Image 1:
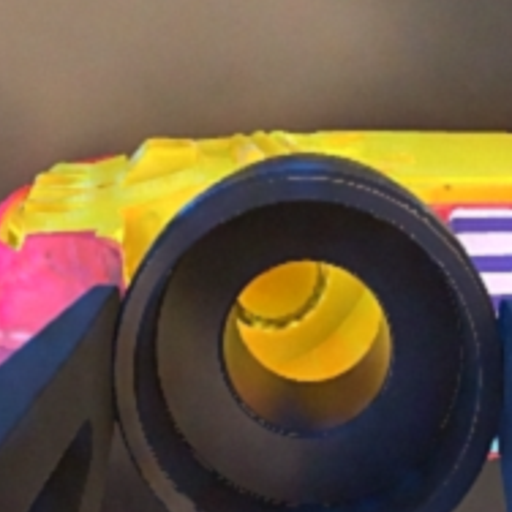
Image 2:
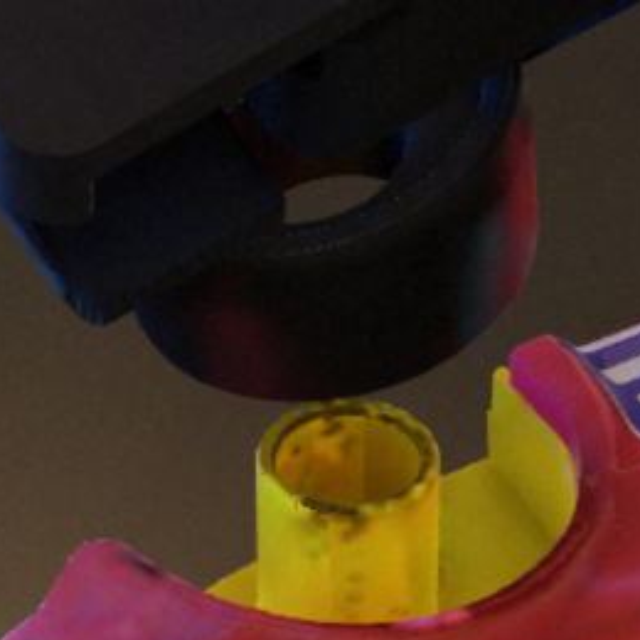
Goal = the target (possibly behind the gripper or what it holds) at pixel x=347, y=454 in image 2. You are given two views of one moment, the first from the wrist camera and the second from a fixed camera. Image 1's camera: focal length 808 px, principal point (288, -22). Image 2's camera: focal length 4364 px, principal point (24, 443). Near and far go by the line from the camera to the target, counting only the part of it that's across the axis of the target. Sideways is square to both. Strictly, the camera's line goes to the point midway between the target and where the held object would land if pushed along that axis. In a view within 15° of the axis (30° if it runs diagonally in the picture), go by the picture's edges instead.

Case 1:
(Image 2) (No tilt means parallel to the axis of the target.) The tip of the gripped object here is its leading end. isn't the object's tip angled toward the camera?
no
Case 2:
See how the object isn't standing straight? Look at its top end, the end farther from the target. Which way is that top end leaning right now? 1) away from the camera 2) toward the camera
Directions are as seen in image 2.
2
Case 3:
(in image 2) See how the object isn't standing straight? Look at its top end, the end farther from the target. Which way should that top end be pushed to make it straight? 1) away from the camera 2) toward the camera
1
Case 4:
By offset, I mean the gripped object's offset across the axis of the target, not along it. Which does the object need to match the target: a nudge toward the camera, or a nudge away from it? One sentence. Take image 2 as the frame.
It needs a nudge toward the camera.
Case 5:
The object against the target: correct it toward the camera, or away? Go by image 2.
toward the camera
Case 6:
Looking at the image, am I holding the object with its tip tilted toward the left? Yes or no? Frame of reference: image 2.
No
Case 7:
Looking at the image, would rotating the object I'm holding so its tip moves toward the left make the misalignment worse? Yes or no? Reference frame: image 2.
No
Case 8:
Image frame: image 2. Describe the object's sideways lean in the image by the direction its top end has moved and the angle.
Left, 10°
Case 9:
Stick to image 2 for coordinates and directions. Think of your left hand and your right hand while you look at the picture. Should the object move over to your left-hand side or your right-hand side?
It should move over to the right-hand side.
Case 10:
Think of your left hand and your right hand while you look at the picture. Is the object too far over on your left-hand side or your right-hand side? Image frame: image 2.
It's too far over on the left-hand side.
